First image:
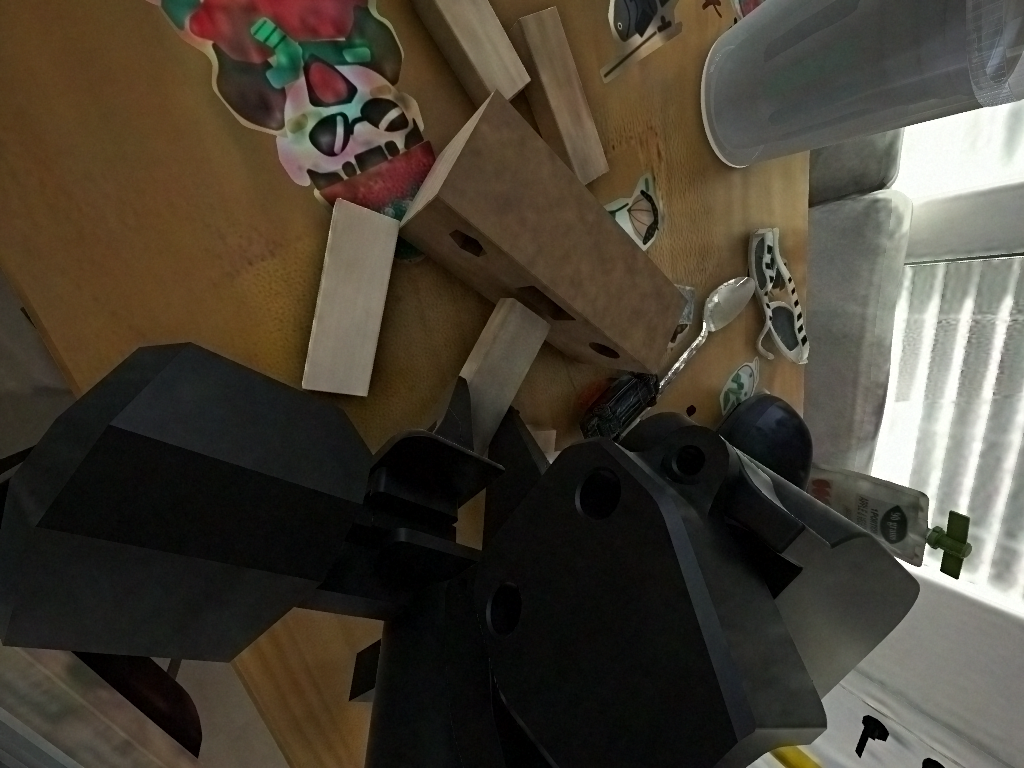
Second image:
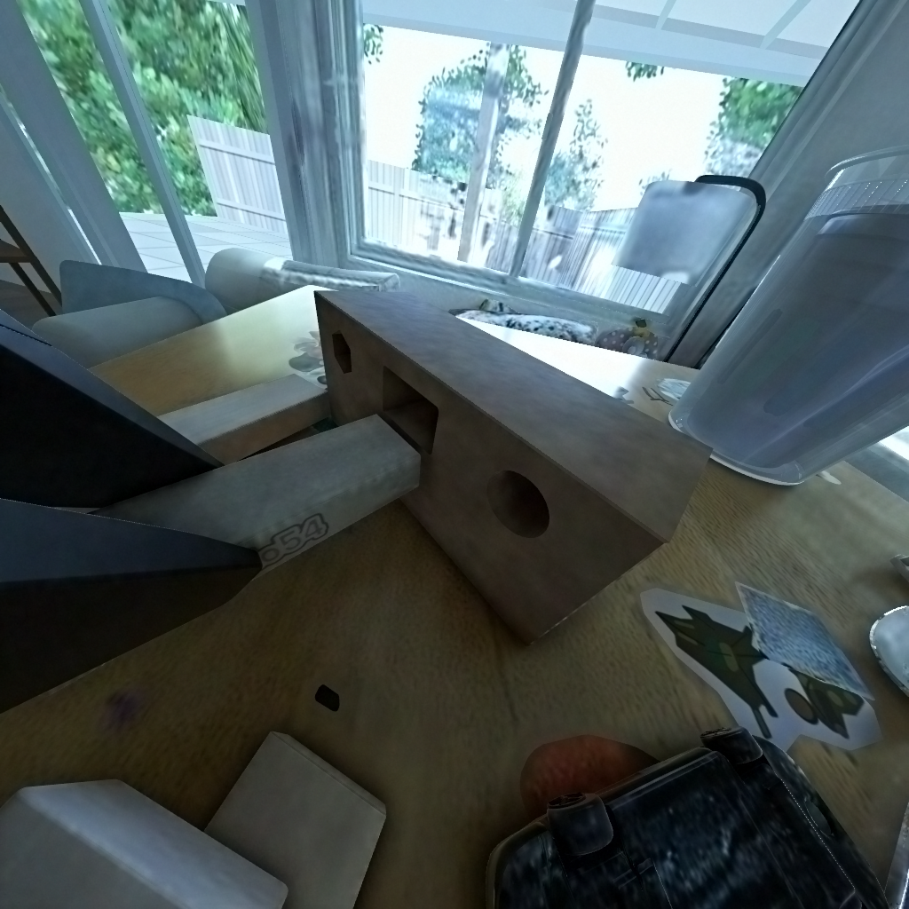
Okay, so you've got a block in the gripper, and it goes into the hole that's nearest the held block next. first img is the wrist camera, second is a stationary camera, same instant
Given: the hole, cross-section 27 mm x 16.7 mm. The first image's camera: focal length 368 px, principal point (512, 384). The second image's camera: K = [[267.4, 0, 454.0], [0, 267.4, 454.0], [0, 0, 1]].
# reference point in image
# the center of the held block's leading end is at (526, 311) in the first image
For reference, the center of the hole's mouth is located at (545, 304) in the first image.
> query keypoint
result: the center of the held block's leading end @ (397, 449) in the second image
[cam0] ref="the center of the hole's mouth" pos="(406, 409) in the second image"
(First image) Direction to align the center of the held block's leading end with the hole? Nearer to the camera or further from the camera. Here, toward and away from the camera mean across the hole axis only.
Nearer

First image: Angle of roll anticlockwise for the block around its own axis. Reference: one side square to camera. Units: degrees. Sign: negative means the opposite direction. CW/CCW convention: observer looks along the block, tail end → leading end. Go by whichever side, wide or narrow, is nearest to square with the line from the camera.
-26.4

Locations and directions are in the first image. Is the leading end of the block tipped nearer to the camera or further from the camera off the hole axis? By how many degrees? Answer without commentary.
Nearer, 3.0 degrees

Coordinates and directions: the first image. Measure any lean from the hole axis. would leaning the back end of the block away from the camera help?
no
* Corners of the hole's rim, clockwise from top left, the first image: (512, 288), (533, 285), (577, 320), (554, 320)
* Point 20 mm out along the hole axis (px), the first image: (524, 344)
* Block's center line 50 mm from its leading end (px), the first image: (476, 405)
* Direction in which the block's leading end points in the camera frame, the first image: [0.47, -0.88, 0.05]
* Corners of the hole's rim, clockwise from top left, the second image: (383, 364), (439, 408), (431, 456), (382, 410)
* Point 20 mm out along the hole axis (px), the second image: (341, 429)
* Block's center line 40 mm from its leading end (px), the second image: (256, 512)
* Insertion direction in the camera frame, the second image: [0.73, -0.35, 0.59]
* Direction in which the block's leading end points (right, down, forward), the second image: [0.73, -0.39, 0.56]
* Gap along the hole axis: 0.003 m
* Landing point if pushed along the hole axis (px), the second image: (405, 446)
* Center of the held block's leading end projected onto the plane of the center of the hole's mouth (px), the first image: (529, 306)
